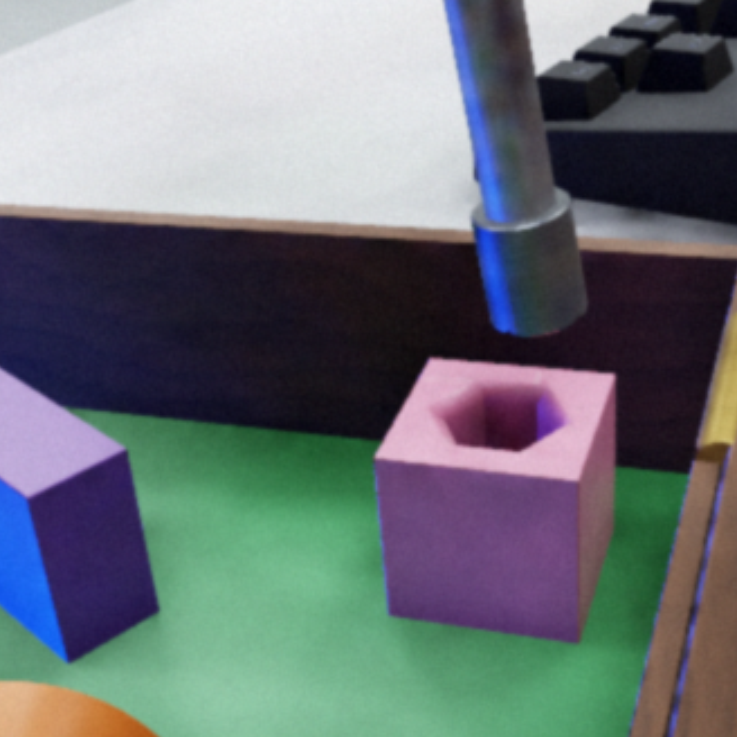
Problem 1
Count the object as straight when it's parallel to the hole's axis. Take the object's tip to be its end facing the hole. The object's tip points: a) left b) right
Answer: b

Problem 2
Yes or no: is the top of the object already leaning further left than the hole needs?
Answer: yes

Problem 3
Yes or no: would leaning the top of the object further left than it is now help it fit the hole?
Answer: no

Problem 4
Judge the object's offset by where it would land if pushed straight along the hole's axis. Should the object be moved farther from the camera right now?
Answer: Yes

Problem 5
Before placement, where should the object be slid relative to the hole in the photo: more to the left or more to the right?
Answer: It should be slid more to the left.

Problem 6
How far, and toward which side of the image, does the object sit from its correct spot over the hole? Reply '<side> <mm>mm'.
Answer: right 5.4mm

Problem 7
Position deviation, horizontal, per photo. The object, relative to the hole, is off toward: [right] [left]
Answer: Right
